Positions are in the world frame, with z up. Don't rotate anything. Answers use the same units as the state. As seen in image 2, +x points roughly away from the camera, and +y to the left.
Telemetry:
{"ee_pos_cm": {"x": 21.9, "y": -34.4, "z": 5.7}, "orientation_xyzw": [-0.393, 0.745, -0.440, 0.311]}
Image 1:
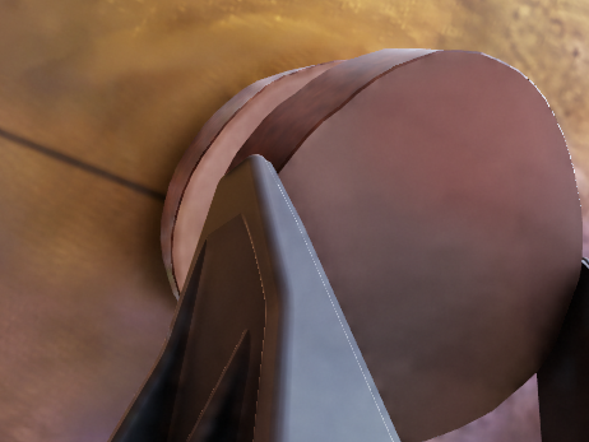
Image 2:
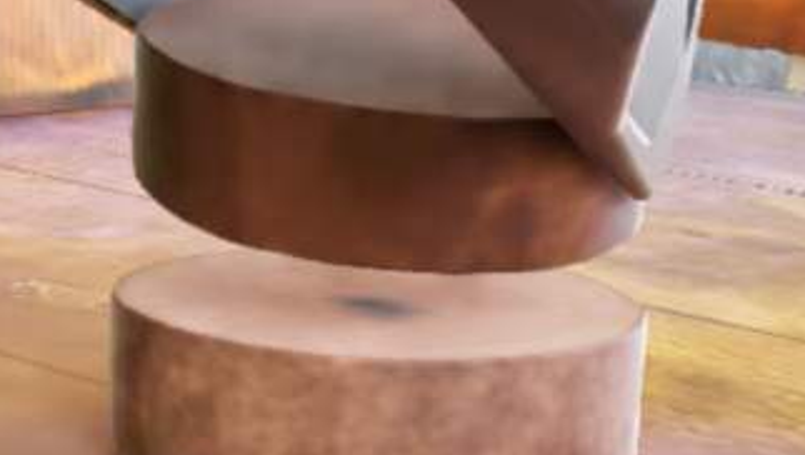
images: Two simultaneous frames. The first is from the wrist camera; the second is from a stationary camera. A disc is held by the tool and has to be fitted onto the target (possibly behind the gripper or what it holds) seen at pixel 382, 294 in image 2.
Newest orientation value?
[-0.393, 0.745, -0.440, 0.311]
